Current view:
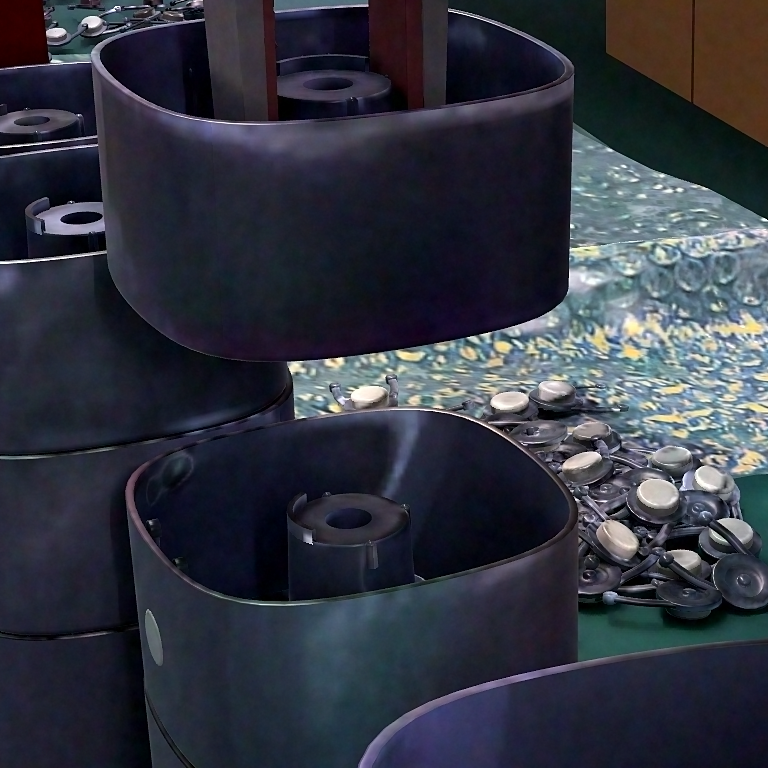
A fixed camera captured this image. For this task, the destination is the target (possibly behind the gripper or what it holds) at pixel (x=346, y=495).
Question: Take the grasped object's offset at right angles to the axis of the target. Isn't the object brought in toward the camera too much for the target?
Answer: No

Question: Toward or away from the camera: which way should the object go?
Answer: Toward the camera
